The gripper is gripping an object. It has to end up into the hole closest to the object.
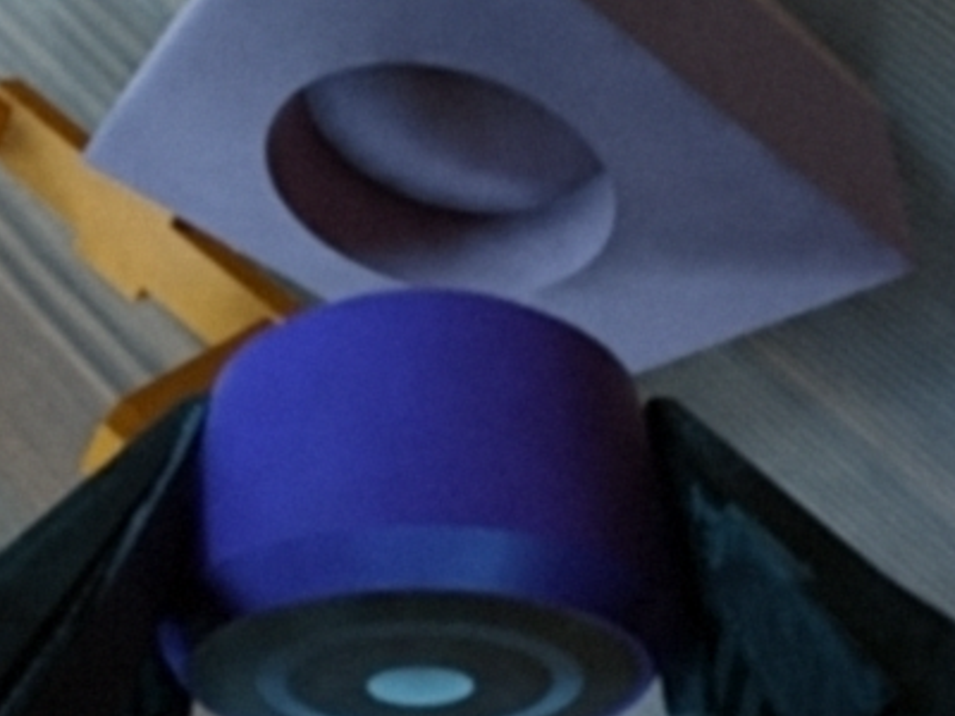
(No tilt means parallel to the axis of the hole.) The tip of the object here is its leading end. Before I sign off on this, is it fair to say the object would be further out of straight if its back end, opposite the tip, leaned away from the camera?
No
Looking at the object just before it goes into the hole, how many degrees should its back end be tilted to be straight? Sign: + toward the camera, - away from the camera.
-8°
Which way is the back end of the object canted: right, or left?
It's canted right.
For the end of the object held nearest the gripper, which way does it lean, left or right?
right
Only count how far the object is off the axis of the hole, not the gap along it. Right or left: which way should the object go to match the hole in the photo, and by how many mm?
Left, 5.3 mm
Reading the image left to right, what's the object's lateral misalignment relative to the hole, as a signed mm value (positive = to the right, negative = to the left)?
+5.3 mm
